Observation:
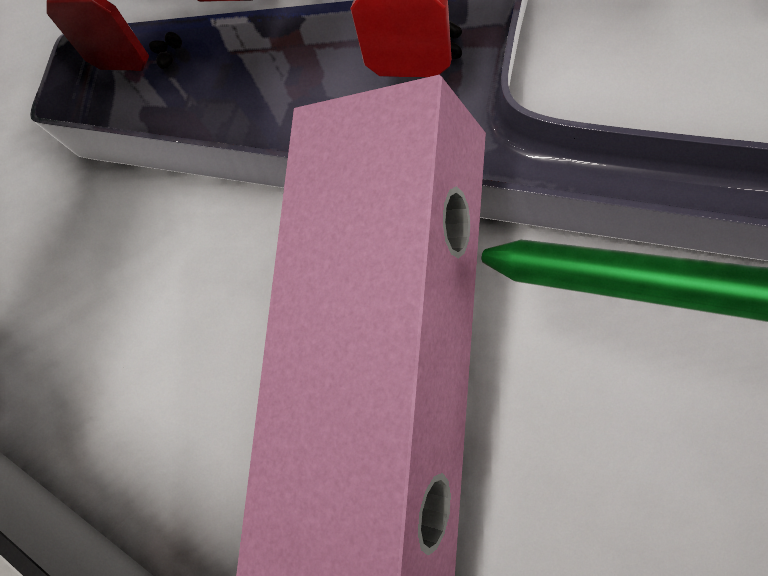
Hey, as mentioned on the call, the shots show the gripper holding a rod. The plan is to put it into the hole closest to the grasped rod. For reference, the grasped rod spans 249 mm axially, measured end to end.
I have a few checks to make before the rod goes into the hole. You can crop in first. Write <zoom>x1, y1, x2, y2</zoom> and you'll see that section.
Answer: <zoom>390, 160, 630, 400</zoom>
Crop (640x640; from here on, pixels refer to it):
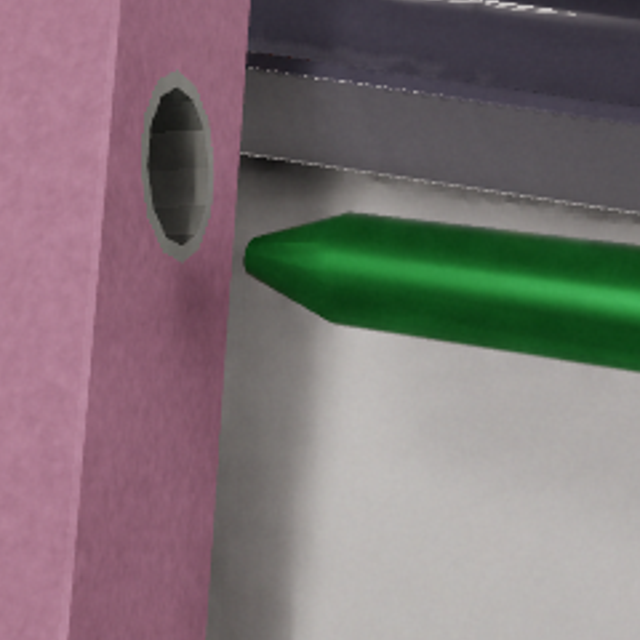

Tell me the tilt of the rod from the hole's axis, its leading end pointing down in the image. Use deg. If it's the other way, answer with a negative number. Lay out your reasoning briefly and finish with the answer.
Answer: Leading end at (249, 256)
20 mm back along its center line: (496, 289)
If it were straight, that would be at (500, 250)
The difference has a component of 38.8 px down in the image
At about 13.07 px/mm, that's 38.8 / 13.07 = 3.0 mm
Its tail end leans asin(3.0 / 20) = 9° that way, so its leading end points up in the image
Answer: -9

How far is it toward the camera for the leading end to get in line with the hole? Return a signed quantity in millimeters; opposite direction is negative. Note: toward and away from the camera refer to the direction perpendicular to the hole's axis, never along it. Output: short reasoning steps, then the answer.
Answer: Leading end at (249, 256), hole at (179, 167)
Gap along the axis ≈ 6.7 mm
Pushed straight in, it lands at (174, 257)
Its miss has a component of 7.4 px toward the camera
Scale that way ≈ 4.47 px/mm
Offset = 7.4 / 4.47 = 1.7 mm
Answer: -1.7
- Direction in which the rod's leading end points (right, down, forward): [-0.84, -0.16, 0.52]
